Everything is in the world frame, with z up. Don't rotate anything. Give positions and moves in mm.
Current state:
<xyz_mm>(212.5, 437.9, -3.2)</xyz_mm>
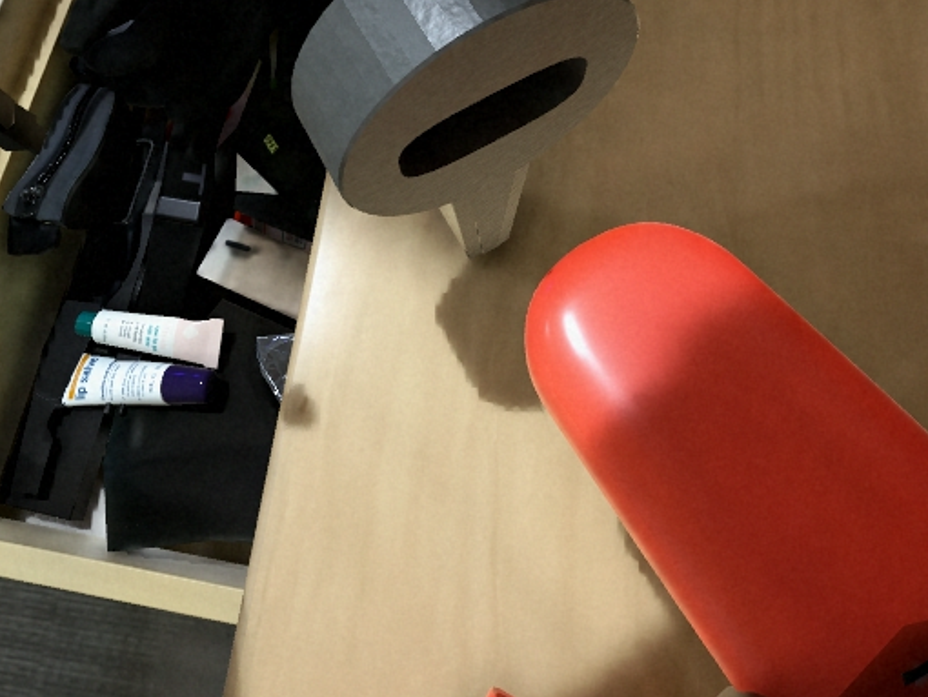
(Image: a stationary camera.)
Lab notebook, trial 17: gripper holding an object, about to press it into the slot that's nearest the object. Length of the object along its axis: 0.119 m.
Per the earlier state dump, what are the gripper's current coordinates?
(212.5, 437.9, -3.2)
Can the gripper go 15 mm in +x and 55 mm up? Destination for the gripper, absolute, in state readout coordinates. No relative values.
(227.5, 437.9, 51.8)
